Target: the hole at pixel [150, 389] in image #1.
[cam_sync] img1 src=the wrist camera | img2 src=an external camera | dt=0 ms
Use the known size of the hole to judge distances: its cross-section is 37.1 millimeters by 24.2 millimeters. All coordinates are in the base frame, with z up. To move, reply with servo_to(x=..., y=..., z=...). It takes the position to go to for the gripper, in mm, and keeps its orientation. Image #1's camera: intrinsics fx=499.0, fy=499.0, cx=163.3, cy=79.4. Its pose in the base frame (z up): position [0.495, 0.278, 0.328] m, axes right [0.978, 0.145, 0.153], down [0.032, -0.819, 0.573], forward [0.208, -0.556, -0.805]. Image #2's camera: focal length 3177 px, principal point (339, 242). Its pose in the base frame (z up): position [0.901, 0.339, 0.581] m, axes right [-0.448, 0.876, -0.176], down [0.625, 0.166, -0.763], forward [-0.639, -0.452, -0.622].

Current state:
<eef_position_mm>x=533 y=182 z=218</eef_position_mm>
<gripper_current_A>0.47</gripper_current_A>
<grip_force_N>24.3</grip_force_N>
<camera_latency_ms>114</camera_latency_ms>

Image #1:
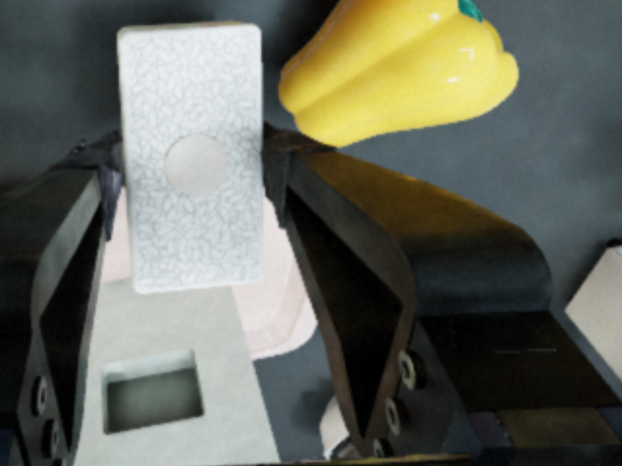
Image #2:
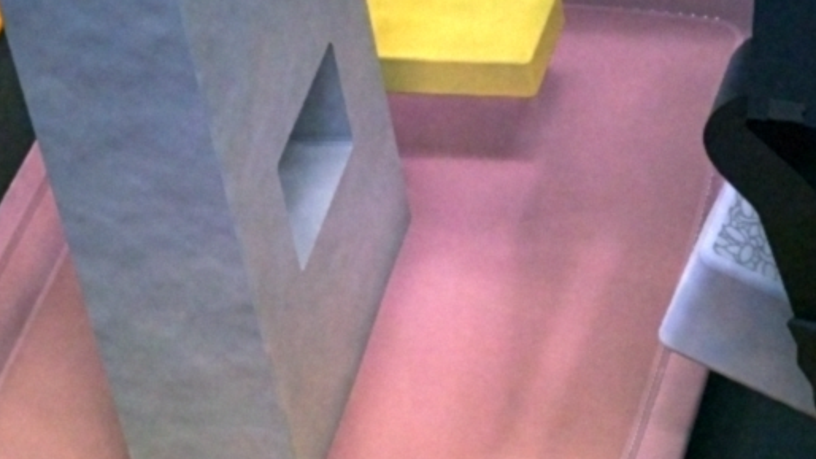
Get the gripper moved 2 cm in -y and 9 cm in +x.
servo_to(x=623, y=162, z=218)
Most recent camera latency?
114 ms
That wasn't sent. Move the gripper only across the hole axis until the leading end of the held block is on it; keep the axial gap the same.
servo_to(x=515, y=178, z=218)
